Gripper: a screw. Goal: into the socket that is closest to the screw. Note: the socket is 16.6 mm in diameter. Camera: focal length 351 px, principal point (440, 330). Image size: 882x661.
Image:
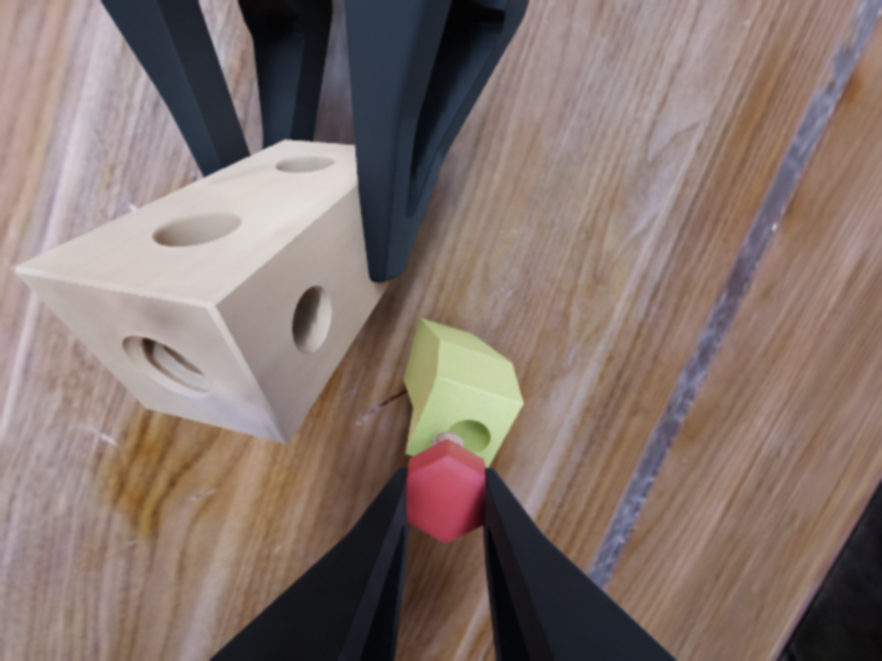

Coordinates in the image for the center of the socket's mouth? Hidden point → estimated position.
(468, 437)
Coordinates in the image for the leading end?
(447, 446)
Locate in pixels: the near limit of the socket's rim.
(468, 419)
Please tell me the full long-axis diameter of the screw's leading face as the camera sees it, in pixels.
33
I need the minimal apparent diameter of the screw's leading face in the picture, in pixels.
32
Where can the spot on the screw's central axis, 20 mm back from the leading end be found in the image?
(447, 475)
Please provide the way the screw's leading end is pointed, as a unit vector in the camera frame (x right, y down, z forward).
[0.03, -0.12, 0.99]
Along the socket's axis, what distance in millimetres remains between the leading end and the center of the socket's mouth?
4.4 mm
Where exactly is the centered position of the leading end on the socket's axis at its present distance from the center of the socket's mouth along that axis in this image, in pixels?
(468, 445)
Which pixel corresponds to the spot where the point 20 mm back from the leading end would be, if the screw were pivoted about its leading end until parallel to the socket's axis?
(446, 492)
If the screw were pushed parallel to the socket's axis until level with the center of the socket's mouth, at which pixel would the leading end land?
(447, 437)
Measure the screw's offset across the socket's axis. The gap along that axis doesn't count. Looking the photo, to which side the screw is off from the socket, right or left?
Left
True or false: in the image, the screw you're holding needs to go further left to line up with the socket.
False
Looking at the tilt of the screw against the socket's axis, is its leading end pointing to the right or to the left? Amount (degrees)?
1° left
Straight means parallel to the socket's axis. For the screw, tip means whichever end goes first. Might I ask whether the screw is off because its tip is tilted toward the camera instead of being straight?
No
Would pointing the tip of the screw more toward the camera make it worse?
No
